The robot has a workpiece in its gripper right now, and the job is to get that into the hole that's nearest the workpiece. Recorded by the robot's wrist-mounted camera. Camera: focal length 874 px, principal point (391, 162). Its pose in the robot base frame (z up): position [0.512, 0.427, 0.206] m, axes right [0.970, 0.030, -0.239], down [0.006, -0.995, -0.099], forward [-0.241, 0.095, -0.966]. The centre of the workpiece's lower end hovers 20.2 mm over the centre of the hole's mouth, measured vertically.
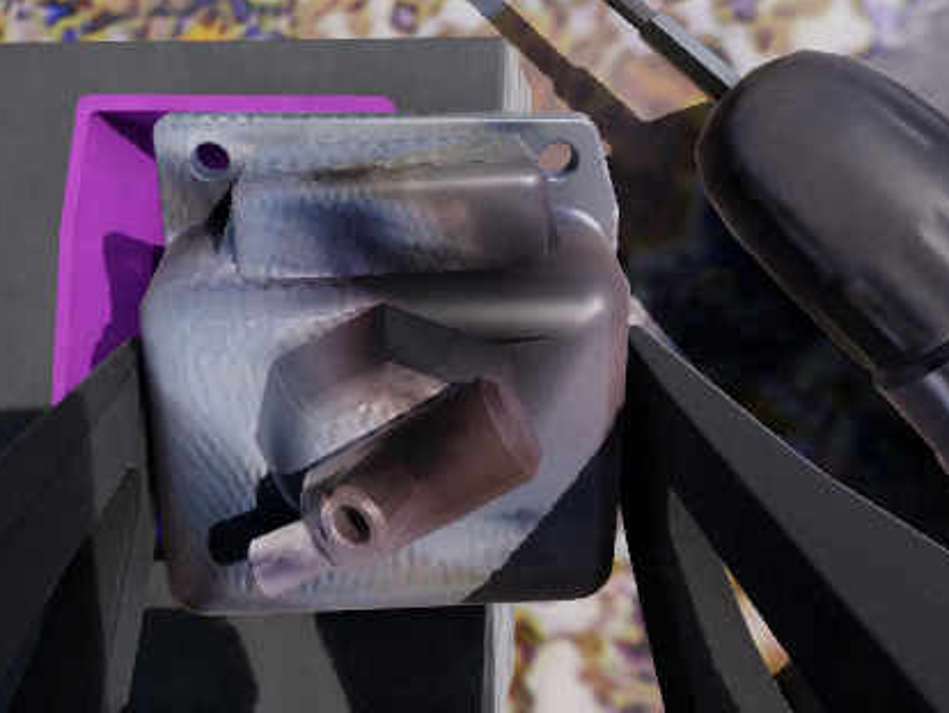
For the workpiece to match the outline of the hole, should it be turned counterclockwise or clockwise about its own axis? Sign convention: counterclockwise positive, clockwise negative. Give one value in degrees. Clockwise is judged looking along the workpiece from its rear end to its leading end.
0.0
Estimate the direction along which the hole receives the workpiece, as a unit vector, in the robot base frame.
[0.00, 0.00, -1.00]
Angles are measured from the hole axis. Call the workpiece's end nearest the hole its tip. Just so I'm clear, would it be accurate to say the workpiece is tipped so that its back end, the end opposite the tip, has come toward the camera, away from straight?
Yes
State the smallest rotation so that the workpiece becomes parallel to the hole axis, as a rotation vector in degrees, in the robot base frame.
[-22, -15, 0]
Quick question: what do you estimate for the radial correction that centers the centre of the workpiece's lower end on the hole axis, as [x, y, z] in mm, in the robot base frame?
[-33.4, 2.0, 0.0]
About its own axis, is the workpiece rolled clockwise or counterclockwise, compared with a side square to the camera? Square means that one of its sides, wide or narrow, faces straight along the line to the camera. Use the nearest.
Clockwise
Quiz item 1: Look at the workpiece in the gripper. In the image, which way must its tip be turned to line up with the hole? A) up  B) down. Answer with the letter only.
B
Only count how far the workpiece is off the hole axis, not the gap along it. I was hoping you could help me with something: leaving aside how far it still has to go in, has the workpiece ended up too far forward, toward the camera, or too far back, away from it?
forward
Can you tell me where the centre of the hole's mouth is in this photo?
(228, 316)
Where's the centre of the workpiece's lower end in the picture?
(393, 353)
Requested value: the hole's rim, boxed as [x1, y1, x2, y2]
[51, 110, 414, 554]
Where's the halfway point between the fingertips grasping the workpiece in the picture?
(386, 367)
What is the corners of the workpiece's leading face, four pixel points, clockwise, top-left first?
(154, 110), (631, 109), (594, 559), (188, 562)
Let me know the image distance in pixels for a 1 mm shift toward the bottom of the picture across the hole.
6.0
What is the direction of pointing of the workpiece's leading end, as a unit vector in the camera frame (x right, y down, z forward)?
[-0.01, -0.28, 0.96]
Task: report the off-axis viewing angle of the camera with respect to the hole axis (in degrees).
24.7
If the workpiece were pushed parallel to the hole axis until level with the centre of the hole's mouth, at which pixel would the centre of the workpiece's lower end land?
(423, 339)
